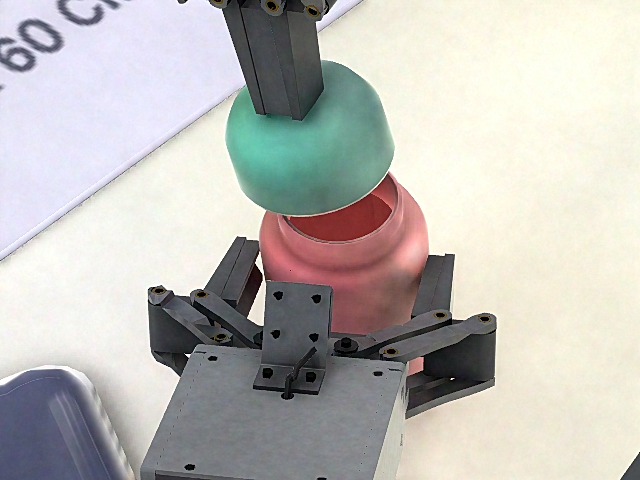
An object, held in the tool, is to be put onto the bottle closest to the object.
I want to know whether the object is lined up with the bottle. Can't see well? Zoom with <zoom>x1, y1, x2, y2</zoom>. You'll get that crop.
<zoom>170, 40, 440, 310</zoom>
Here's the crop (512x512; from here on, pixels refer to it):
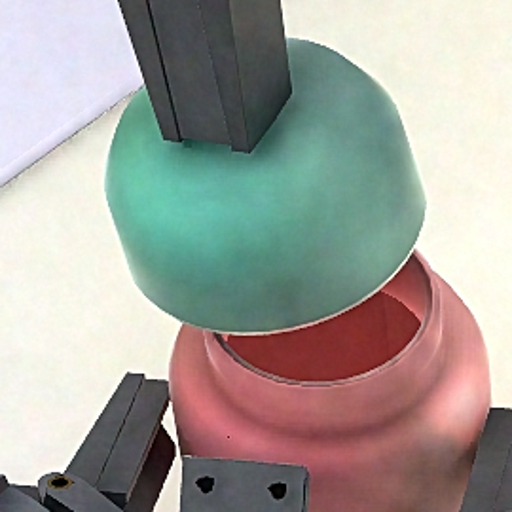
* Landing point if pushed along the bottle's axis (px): (280, 257)
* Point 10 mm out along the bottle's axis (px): (316, 272)
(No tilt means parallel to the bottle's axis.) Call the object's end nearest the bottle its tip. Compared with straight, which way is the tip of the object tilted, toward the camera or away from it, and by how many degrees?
Toward the camera, 5°
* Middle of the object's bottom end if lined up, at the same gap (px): (316, 271)
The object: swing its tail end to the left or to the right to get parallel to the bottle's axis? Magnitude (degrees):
Right, 8°
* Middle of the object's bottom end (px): (276, 229)
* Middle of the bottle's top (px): (320, 300)
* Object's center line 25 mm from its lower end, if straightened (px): (267, 158)
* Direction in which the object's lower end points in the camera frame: [0.23, 0.67, 0.70]
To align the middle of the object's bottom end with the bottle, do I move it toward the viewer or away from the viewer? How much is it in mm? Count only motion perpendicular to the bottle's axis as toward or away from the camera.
Toward, 15 mm
